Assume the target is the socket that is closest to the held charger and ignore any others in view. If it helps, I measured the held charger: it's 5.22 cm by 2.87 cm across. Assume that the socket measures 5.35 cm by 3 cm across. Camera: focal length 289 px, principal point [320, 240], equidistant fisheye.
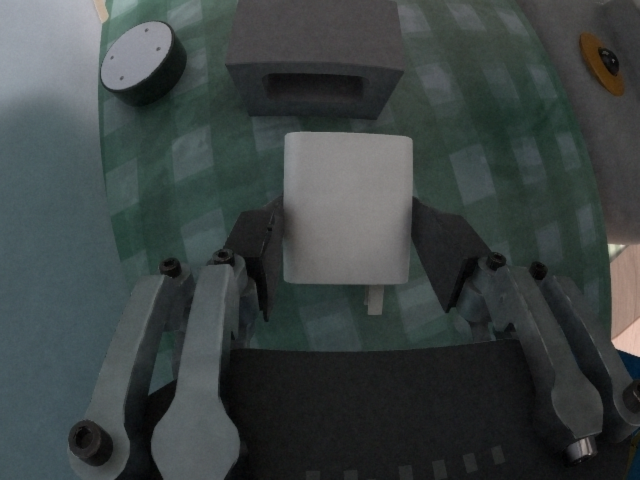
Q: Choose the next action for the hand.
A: Tilt the held charger's back end 7° toward the viewer, pivoting on its leading end. Turn it 2° clockwise, as seen from its back end. Shift the held charger 15.5 mm to the left and 16.0 mm away from the viewer. Then guide it straight in.

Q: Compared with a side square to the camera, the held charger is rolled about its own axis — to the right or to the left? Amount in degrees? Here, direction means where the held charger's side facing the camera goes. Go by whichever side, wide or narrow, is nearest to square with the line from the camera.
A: Right, 5°

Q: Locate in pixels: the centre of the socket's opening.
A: [315, 88]

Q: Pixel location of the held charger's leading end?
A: [347, 140]

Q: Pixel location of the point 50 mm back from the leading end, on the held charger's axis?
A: [345, 255]

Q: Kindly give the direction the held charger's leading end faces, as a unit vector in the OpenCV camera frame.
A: [0.01, -0.99, -0.13]

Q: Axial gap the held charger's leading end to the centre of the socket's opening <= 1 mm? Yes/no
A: No

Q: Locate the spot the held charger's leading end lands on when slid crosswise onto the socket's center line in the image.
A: [313, 150]

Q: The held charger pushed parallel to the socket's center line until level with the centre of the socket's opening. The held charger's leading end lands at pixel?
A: [347, 73]
